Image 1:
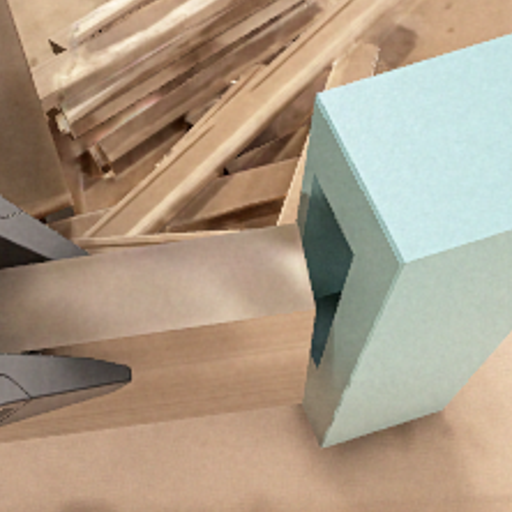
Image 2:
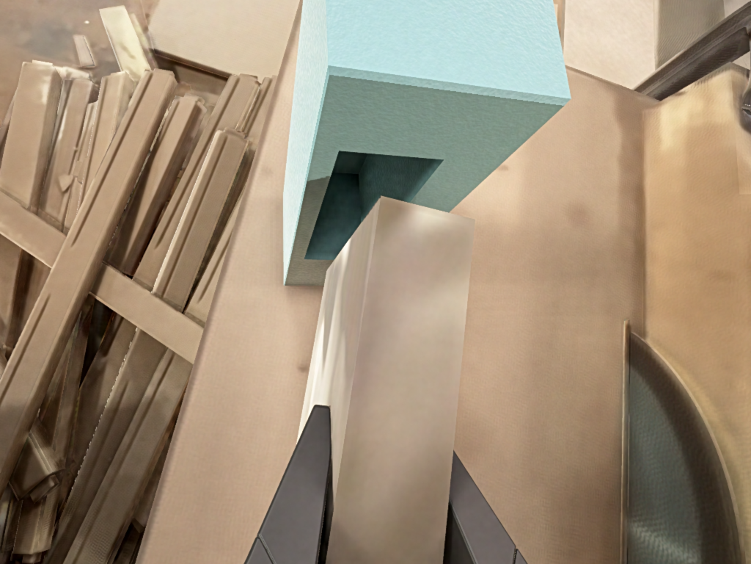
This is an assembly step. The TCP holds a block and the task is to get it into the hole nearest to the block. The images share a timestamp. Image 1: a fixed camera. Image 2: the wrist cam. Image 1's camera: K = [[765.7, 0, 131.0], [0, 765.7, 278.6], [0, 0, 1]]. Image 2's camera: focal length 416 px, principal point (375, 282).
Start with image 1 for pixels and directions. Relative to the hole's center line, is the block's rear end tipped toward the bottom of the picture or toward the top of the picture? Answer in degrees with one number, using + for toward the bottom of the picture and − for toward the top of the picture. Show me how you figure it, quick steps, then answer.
Leading end at (300, 325)
50 mm back along its center line: (126, 350)
If it were straight, that would be at (131, 378)
The difference has a component of 28.3 px toward the top of the picture
At about 3.52 px/mm, that's 28.3 / 3.52 = 8.0 mm
Its rear end leans asin(8.0 / 50) = 9° that way, so its leading end points toward the bottom of the picture
Final answer: -9
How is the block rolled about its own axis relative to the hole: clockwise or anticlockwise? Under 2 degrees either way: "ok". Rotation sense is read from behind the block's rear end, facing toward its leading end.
ok
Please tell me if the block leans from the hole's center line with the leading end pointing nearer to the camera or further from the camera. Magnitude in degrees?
nearer, 7 degrees
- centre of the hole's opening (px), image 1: (316, 285)
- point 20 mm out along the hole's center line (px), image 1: (249, 306)
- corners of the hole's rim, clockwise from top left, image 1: (314, 172), (354, 254), (317, 370), (290, 306)
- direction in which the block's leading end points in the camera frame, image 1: [0.98, -0.15, -0.11]
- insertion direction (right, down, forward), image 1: [0.95, -0.30, 0.02]
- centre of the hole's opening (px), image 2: (354, 223)
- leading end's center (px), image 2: (381, 251)
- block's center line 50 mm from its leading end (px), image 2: (357, 415)
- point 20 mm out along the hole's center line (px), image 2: (358, 286)
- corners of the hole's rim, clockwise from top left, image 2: (338, 150), (444, 159), (363, 260), (303, 259)
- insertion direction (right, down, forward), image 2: [-0.06, -0.97, 0.22]
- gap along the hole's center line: 8.0 mm
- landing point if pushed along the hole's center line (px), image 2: (379, 228)
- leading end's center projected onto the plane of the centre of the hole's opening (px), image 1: (327, 317)
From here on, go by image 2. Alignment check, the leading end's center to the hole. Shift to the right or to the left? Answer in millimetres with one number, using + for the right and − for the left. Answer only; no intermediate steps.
-7.7
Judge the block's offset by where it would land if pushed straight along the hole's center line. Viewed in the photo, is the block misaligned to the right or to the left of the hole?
Right
